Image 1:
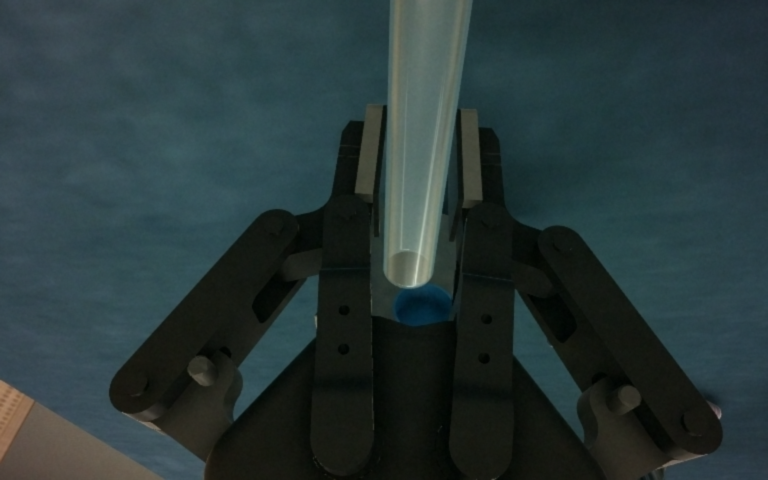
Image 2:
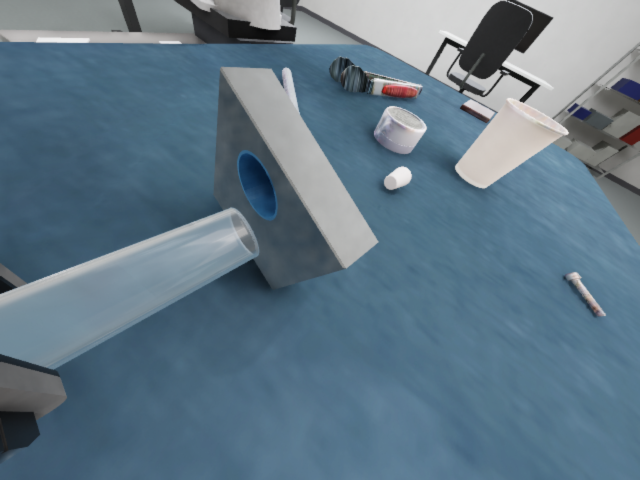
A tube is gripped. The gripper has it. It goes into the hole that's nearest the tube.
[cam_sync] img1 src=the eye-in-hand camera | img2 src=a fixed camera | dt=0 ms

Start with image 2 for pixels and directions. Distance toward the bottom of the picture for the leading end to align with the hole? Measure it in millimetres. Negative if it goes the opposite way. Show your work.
Leading end at (244, 232), hole at (256, 188)
Gap along the axis ≈ 9.9 mm
Pushed straight in, it lands at (266, 222)
Its miss has a component of 35.7 px toward the bottom of the picture
Scale that way ≈ 2.59 px/mm
Offset = 35.7 / 2.59 = 13.8 mm
Final answer: -13.8
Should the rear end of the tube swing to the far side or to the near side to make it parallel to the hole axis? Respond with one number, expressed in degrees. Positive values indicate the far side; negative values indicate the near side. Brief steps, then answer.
If it were straight, the tube would be seen about 74° from end-on
It's seen about 74° from end-on
Its rear end leans 74 - 74 = 0°
Final answer: 0
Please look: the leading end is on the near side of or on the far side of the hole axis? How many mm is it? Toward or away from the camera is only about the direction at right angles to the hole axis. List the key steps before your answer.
Image 2: leading end at (244, 232), hole at (256, 188)
Image 1: leading end at (408, 268), hole at (424, 308)
Let g be the gap along the axis, d the offset away from image 2's camera, and s the offset downward in image 2
s ≈ 13.8 mm
In image 2 it looks 10.8 mm out along the axis: 0.91 g + 0.41 d - 0.04 s = 10.8
In image 1 it looks -9.1 mm across the axis (right is positive): 0.51 d - 0.86 s = -9.1
Solving: g = 10.0 mm, d = 5.4 mm
Final answer: Far side, 5.4 mm
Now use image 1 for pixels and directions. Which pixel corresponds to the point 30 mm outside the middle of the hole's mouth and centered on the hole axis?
(430, 263)
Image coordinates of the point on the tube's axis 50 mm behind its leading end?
(415, 179)
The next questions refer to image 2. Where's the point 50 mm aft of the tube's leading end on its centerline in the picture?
(64, 316)
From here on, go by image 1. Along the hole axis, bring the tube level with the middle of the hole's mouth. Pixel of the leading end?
(407, 283)
